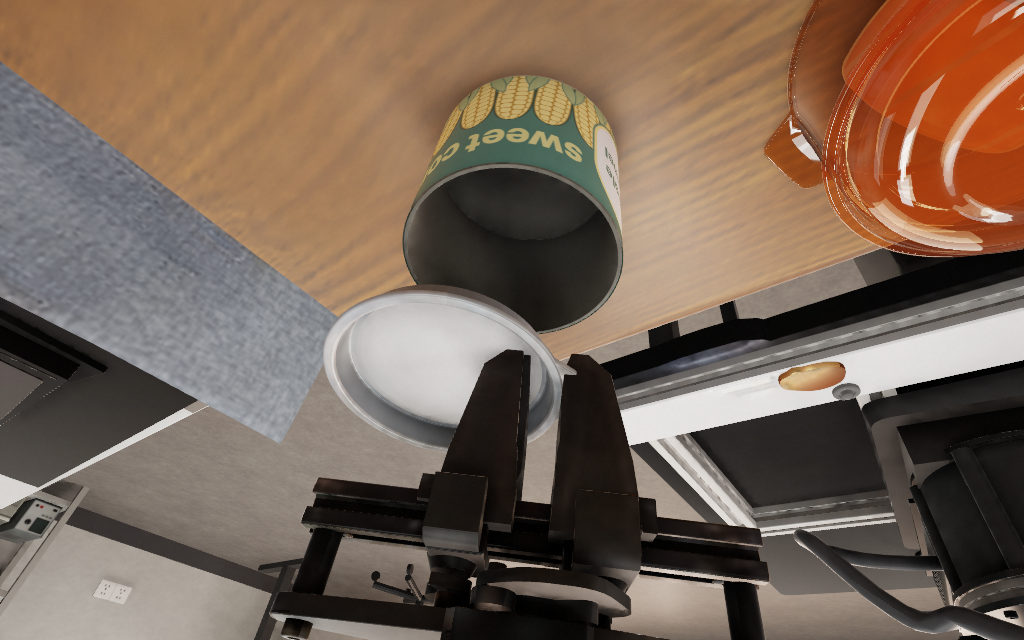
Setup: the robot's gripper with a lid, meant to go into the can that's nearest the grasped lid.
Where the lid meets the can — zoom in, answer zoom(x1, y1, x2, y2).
zoom(310, 90, 760, 540)
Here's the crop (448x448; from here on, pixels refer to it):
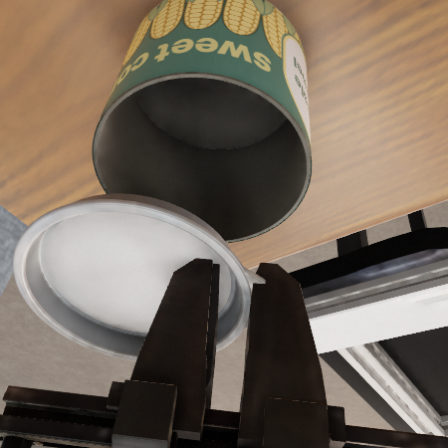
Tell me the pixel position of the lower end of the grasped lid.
(138, 273)
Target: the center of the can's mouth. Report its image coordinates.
(200, 171)
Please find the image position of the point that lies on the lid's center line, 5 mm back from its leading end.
(134, 286)
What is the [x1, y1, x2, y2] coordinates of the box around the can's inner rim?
[97, 77, 306, 239]
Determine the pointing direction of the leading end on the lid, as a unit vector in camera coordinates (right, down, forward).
[0.12, -0.67, 0.73]
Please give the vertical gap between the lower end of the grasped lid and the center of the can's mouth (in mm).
26.4 mm
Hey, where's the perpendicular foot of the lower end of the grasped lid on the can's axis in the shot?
(189, 237)
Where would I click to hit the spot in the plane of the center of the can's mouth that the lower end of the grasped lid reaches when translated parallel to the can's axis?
(154, 208)
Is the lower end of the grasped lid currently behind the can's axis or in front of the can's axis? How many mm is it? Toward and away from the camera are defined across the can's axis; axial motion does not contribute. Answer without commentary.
Behind, 20.0 mm
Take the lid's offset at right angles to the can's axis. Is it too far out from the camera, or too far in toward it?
Too far out from the camera, 20.0 mm.
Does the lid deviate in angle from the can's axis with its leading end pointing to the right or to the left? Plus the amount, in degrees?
Right, 2°
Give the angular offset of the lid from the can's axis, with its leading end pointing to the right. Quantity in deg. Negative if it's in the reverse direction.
2
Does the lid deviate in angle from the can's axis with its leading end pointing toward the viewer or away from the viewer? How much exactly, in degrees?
Away, 5°
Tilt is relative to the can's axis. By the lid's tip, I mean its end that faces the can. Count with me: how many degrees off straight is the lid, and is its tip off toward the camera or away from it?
5 degrees, away from the camera.
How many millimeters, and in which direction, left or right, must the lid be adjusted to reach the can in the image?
11.6 mm, right
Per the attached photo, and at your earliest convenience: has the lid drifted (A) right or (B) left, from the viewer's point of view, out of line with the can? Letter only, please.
B
